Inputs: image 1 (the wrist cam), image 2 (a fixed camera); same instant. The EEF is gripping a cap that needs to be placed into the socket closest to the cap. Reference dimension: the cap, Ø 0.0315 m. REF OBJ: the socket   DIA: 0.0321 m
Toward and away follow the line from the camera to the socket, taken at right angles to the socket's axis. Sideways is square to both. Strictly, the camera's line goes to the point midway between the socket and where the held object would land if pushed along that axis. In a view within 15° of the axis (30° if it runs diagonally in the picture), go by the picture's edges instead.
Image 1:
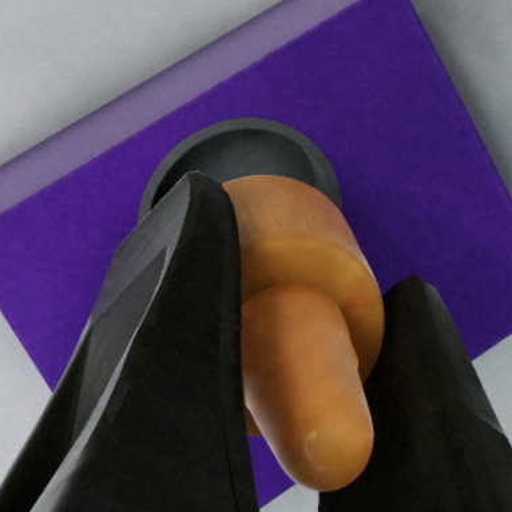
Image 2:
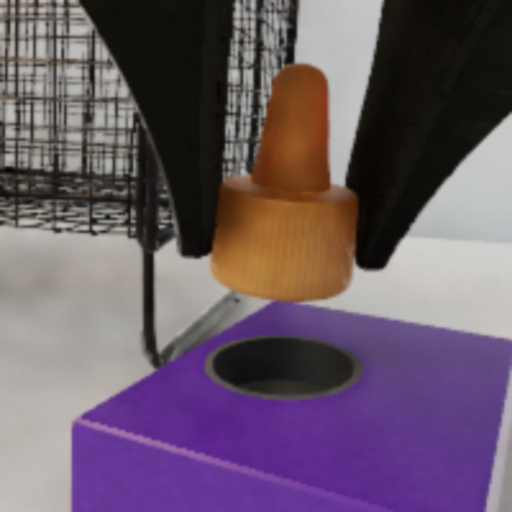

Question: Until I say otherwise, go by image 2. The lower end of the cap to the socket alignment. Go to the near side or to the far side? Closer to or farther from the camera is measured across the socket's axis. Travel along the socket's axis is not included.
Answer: Far side

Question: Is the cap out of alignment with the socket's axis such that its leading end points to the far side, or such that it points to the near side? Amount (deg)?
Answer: Far side, 5°

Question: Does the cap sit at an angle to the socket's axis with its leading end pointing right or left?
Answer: Left

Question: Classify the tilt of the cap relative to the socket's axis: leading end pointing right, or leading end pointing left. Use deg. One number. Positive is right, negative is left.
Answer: -4

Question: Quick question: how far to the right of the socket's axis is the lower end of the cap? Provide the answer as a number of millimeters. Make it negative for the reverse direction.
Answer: -1.6

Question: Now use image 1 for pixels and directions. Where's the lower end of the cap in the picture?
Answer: [254, 270]

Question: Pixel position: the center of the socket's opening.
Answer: [242, 220]

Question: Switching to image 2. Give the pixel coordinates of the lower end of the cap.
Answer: [280, 274]

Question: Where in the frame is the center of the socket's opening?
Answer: [283, 363]

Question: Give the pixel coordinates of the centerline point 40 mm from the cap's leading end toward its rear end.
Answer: [300, 92]

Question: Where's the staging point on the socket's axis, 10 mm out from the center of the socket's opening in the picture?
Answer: [285, 320]

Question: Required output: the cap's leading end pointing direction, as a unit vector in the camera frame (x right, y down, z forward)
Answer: [-0.11, 0.98, 0.18]

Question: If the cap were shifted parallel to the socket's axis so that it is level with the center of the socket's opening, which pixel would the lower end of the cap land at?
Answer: [276, 366]

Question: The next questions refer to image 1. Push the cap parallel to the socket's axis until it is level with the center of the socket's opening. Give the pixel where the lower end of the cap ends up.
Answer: [229, 224]

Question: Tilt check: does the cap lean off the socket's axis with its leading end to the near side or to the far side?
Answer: Near side
